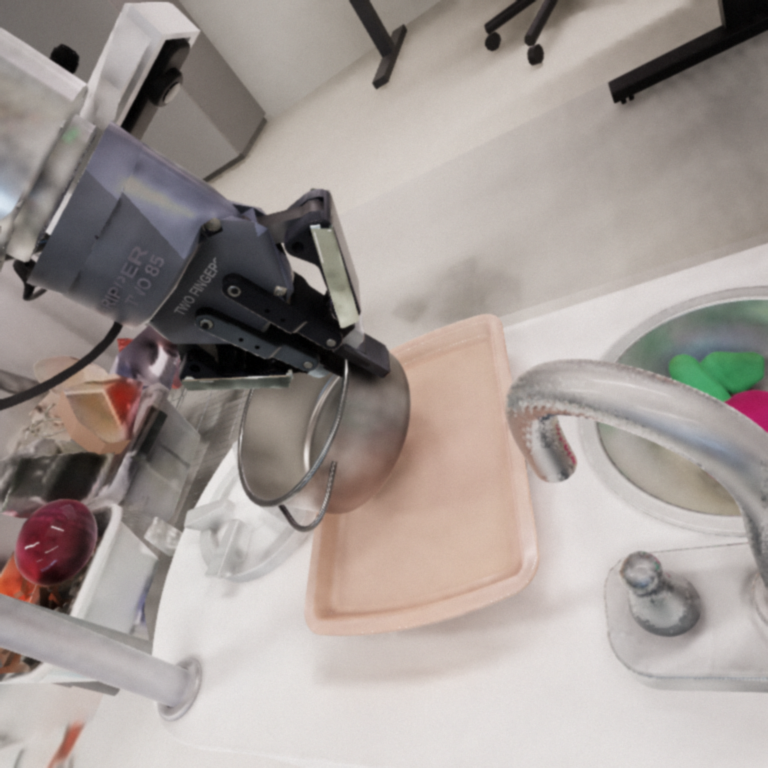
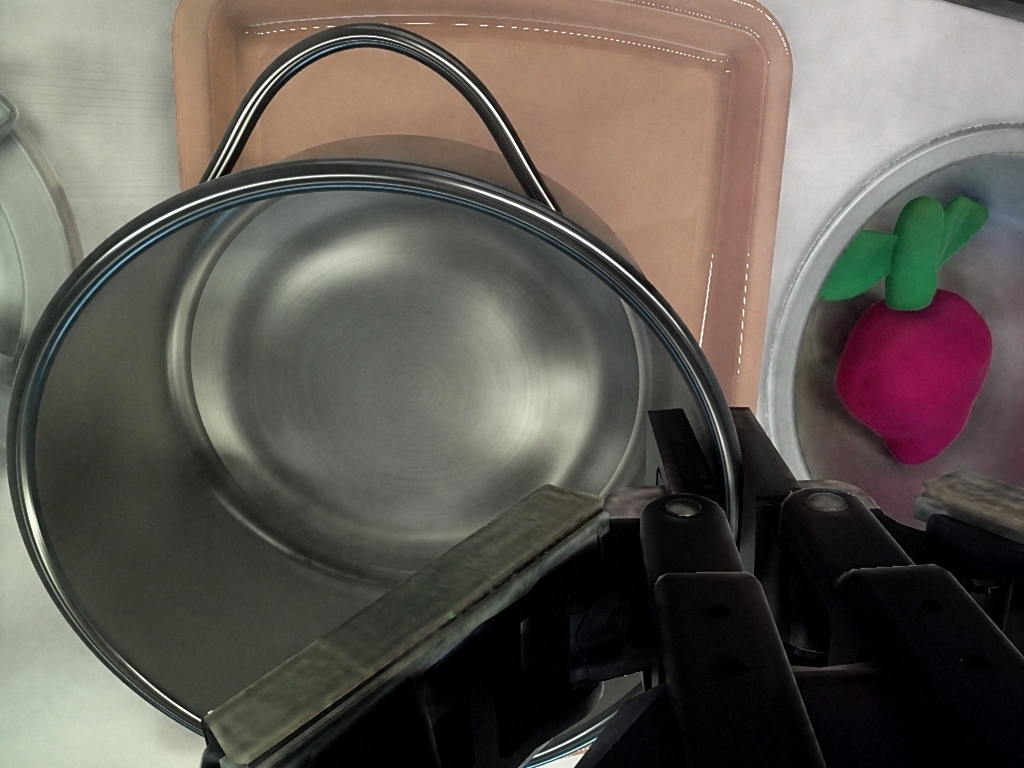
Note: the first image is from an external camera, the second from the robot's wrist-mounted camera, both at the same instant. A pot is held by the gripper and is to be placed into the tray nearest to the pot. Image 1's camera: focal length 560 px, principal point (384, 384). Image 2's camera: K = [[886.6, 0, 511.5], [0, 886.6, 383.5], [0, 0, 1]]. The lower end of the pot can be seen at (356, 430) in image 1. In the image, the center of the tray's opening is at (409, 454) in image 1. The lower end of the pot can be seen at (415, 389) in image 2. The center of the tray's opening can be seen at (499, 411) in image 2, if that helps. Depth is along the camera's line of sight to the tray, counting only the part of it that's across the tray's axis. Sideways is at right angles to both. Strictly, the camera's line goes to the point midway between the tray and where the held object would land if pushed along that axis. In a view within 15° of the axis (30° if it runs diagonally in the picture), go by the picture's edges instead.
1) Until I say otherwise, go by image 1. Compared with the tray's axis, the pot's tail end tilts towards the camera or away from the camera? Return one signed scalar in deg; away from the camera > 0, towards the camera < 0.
1
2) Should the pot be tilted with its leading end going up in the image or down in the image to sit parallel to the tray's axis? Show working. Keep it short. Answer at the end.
Leading end at (356, 430)
50 mm back along its center line: (293, 408)
If it were straight, that would be at (309, 386)
The difference has a component of 27.4 px down in the image
At about 1.64 px/mm, that's 27.4 / 1.64 = 16.7 mm
Its tail end leans asin(16.7 / 50) = 20° that way, so its leading end points up in the image
Answer: down
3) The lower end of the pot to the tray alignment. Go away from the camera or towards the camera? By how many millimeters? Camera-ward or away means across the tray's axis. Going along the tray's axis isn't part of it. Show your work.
Image 1: leading end at (356, 430), tray at (409, 454)
Image 2: leading end at (415, 389), tray at (499, 411)
Let g be the gap along the axis, d the offset away from image 1's camera, and s the offset downward in image 1
s ≈ 12.3 mm
In image 1 it looks 36.6 mm out along the axis: 0.72 g + 0.69 d - 0.02 s = 36.6
In image 2 it looks -15.8 mm out along the axis: 0.38 g - 0.92 d - 0.04 s = -15.8
Solving: g = 25.2 mm, d = 27.1 mm
Answer: 27.1 mm towards
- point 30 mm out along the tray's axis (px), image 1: (384, 430)
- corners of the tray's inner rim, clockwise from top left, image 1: (340, 378), (489, 313), (528, 586), (309, 631)
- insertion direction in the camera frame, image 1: [0.55, 0.58, 0.60]
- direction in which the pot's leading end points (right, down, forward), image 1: [0.75, 0.32, 0.58]
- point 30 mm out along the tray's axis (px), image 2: (531, 449)
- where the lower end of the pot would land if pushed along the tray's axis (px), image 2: (399, 362)
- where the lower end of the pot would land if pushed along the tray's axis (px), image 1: (377, 449)
